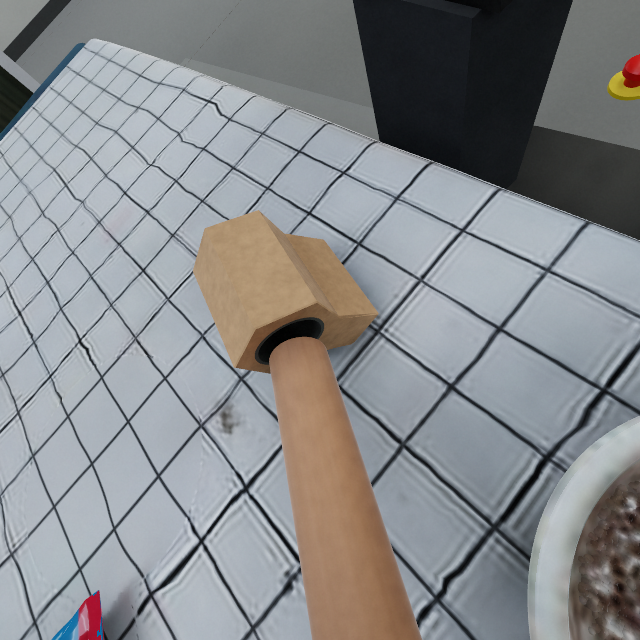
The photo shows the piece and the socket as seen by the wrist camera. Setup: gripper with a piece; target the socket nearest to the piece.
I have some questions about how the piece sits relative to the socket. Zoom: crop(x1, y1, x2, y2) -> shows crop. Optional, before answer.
crop(140, 280, 450, 590)
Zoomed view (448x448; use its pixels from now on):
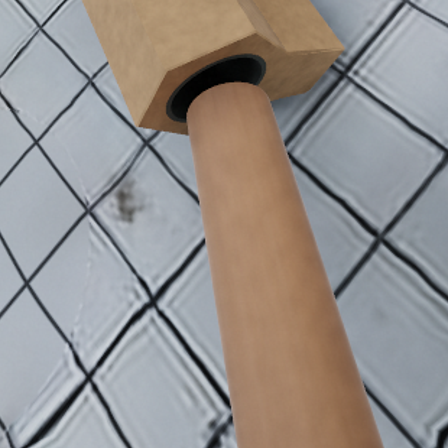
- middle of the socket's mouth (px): (217, 90)
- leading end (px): (228, 110)
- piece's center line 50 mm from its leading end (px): (267, 271)
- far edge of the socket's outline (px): (227, 107)
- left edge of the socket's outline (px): (173, 114)
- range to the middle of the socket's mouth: 14.5 cm
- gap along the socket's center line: 6.9 mm
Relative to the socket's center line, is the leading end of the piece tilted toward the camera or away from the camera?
away
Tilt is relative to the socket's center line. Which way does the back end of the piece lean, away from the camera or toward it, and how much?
Toward the camera, 17 degrees.
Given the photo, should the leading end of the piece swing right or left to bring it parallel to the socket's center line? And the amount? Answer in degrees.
left, 12 deg
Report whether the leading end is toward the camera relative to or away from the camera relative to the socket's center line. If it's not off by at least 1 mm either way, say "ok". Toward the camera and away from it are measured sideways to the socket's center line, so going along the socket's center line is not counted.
away
